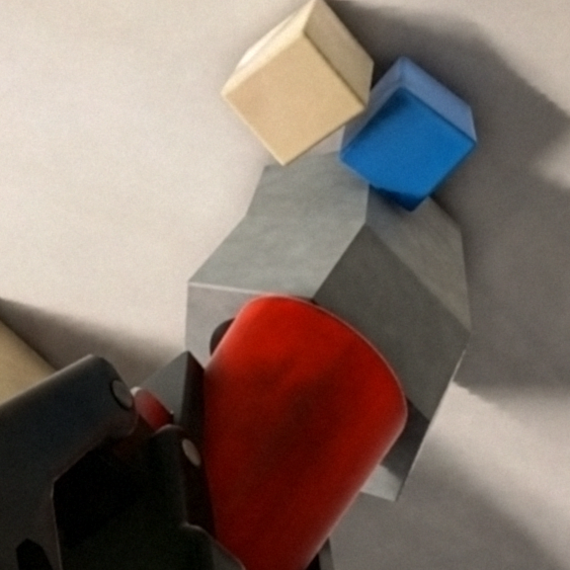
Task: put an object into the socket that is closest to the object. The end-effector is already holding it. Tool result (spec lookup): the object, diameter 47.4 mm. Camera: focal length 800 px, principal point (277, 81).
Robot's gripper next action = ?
Swing the object's rear end 3° toward the viewer, pivoting on its leading end. Shift the object 2.6 mm to the left and 24.8 mm away from the viewer. Then push it straight in.
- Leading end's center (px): (321, 366)
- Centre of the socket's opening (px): (291, 393)
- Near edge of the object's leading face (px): (349, 322)
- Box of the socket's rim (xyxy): [209, 317, 381, 465]
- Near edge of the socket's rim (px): (320, 346)
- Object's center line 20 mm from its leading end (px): (277, 431)
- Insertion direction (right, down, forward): [0.51, -0.49, 0.71]
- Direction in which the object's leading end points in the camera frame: [0.54, -0.51, 0.67]
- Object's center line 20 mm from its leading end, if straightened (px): (280, 430)
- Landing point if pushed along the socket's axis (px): (327, 356)
